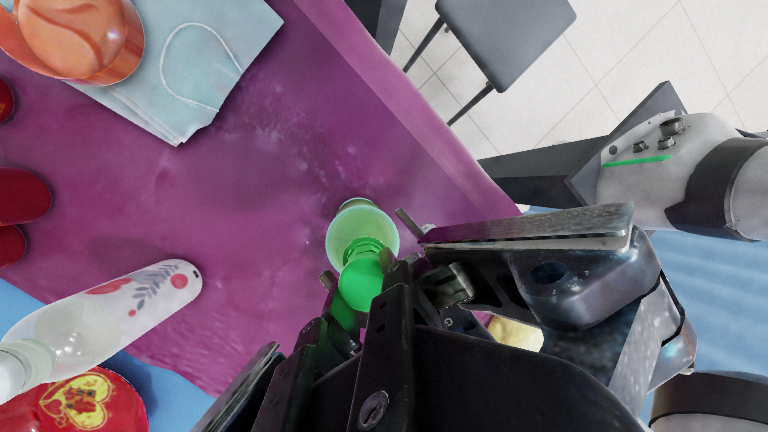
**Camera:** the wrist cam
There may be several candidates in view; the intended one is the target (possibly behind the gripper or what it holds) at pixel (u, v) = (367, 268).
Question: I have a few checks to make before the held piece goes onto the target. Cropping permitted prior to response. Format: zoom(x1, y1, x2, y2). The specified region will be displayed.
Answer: zoom(320, 220, 420, 320)
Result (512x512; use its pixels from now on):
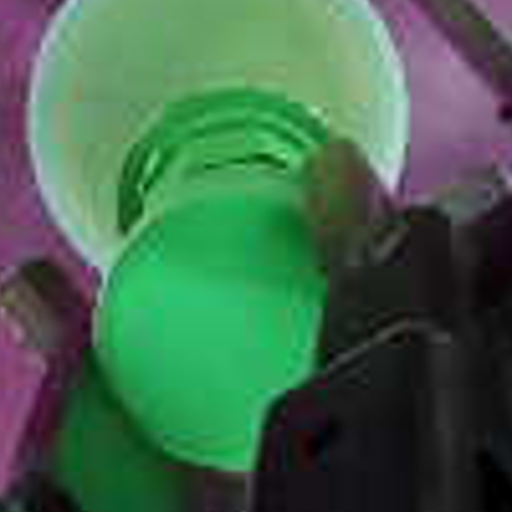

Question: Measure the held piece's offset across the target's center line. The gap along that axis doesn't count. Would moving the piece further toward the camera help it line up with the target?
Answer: Yes

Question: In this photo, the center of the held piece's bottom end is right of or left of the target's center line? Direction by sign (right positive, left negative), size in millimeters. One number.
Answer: -1

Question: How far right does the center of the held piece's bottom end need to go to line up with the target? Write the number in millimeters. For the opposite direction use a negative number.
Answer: 1

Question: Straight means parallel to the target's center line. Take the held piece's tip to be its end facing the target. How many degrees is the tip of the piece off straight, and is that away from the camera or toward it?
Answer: 7°, away from the camera

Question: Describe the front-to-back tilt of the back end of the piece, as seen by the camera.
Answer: Leaning toward the camera

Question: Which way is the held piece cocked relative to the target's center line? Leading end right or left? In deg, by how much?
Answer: 8° right

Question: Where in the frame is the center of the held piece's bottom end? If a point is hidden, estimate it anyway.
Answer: (247, 289)

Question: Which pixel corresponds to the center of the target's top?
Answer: (245, 250)

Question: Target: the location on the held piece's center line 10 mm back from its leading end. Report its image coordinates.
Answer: (238, 317)

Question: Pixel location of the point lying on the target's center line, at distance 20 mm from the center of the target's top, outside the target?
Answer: (258, 321)

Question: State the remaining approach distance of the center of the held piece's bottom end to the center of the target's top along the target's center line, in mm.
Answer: 5 mm

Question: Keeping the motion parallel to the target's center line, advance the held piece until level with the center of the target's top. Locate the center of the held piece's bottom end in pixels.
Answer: (244, 271)
